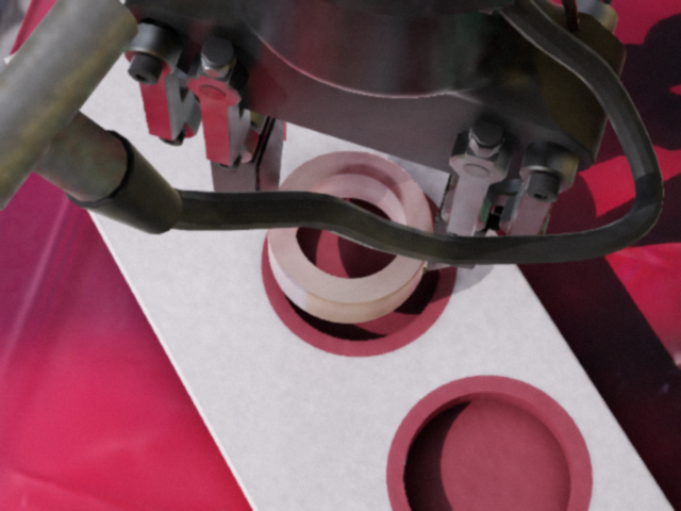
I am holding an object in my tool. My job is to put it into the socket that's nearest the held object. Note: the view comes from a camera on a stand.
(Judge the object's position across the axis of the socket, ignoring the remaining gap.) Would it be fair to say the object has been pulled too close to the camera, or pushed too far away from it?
pushed
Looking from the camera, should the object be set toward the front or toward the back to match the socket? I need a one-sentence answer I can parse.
It should be set toward the front.
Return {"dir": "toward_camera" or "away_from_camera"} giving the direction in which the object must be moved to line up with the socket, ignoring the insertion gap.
{"dir": "toward_camera"}
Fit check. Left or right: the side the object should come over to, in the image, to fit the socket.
Right
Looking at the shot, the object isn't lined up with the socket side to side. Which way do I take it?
Right
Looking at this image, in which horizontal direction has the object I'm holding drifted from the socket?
To the left.
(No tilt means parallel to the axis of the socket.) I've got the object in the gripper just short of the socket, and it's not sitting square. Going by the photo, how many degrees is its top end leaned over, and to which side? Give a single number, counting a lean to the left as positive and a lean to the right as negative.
-4°
